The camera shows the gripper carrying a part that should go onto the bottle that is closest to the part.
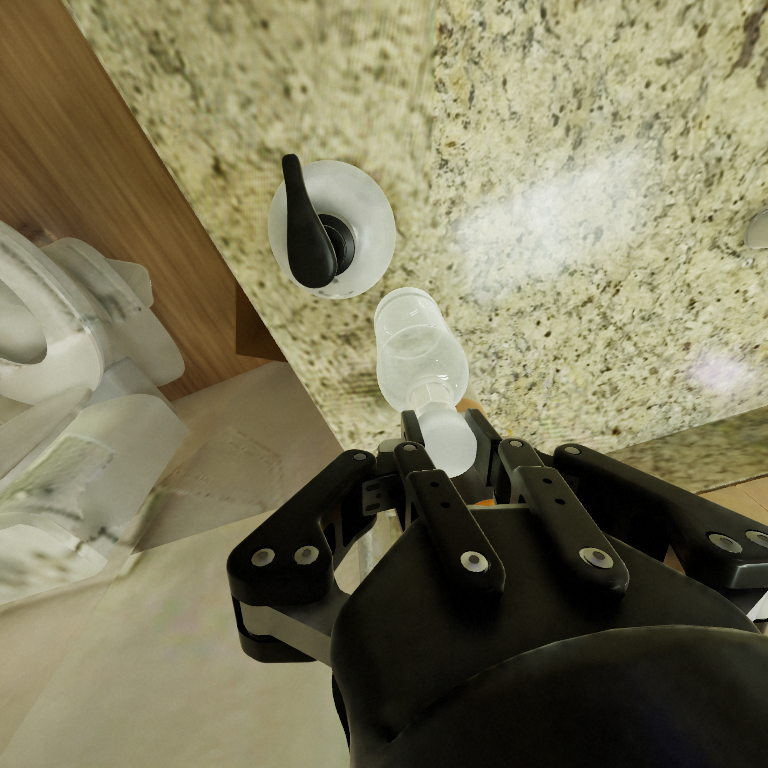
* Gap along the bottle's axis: 1.17 cm
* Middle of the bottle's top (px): [435, 417]

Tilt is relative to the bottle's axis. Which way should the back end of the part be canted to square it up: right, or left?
It should be canted left.

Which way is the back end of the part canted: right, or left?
It's canted right.
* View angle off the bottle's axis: 38°
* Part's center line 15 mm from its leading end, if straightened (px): [445, 454]

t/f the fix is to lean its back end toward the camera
false

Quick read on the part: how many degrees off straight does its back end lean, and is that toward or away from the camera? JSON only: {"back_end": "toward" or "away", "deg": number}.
{"back_end": "toward", "deg": 12}
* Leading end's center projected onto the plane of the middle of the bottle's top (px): [435, 419]
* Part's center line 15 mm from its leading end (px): [446, 448]
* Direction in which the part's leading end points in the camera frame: [-0.04, -0.32, 0.95]

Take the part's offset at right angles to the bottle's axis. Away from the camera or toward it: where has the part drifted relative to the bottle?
Away from it

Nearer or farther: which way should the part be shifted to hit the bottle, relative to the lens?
Nearer
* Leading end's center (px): [439, 433]
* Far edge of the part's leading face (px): [447, 457]
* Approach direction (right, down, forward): [-0.04, -0.51, 0.86]
